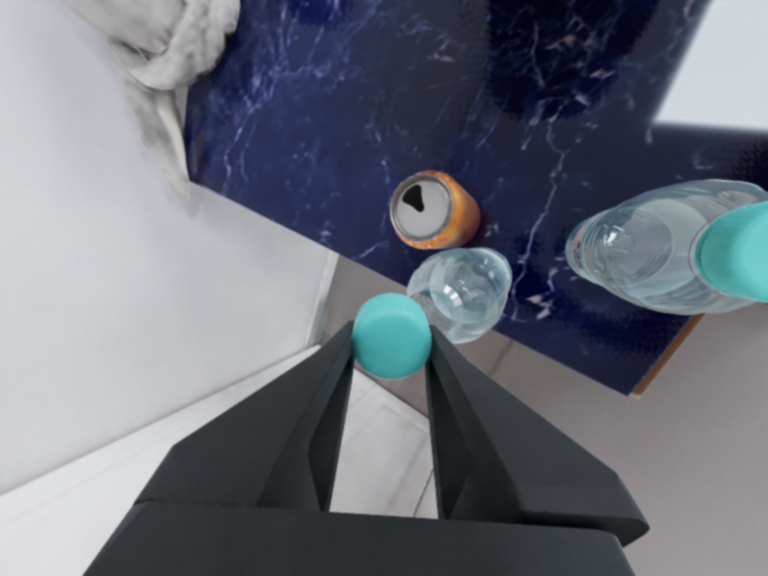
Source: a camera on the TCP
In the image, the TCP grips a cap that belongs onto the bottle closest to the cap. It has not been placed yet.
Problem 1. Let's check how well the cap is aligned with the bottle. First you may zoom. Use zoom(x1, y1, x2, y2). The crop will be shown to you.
zoom(350, 230, 550, 430)
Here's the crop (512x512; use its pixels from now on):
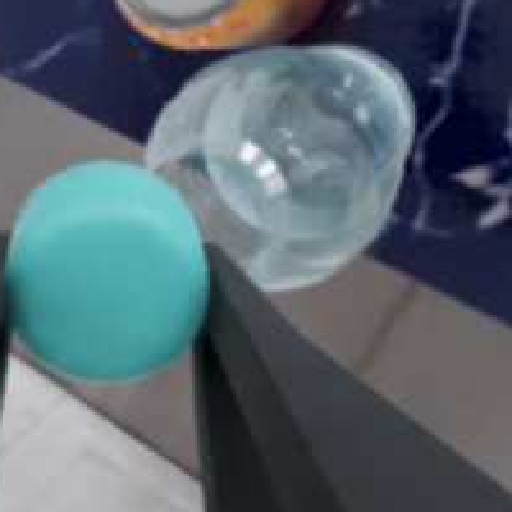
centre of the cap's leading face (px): [105, 250]
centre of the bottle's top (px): [212, 209]
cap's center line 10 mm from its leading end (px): [105, 278]
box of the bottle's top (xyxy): [140, 132, 292, 285]
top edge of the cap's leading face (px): [105, 161]
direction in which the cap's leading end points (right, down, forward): [0.02, -0.28, 0.96]
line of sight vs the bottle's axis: 21.3 degrees
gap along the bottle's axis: 35 mm
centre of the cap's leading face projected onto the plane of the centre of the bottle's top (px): [175, 206]
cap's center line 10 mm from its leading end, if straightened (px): [77, 268]
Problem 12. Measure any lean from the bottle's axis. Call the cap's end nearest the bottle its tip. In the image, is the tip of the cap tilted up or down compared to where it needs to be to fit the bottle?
up
